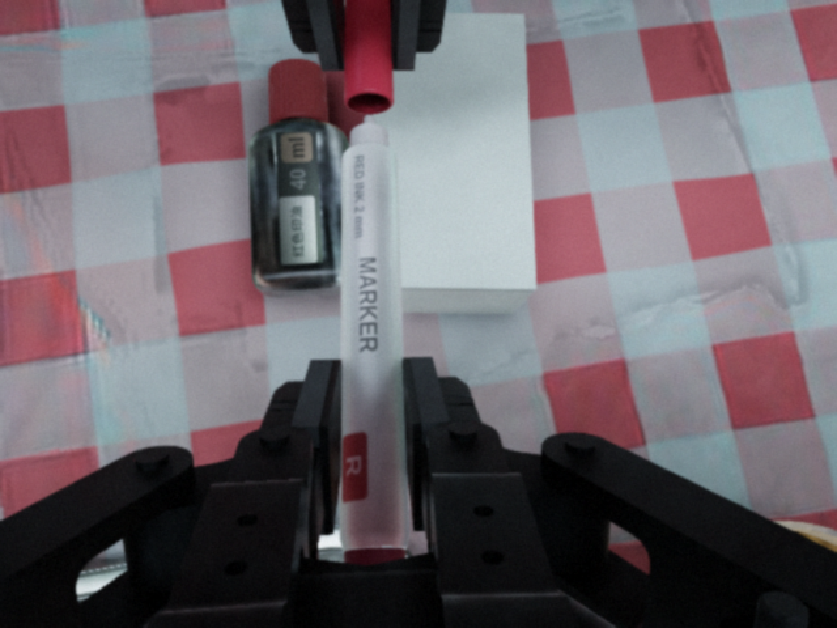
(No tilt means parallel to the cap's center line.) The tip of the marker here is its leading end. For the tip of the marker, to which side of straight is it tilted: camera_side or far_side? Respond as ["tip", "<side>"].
["tip", "far_side"]
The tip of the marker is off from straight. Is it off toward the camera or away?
away
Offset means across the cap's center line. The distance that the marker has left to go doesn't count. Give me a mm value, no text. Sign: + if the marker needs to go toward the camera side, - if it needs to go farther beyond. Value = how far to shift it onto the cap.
-2.1
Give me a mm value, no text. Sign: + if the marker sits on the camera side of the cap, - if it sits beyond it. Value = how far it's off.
2.1
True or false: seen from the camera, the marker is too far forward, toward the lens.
True
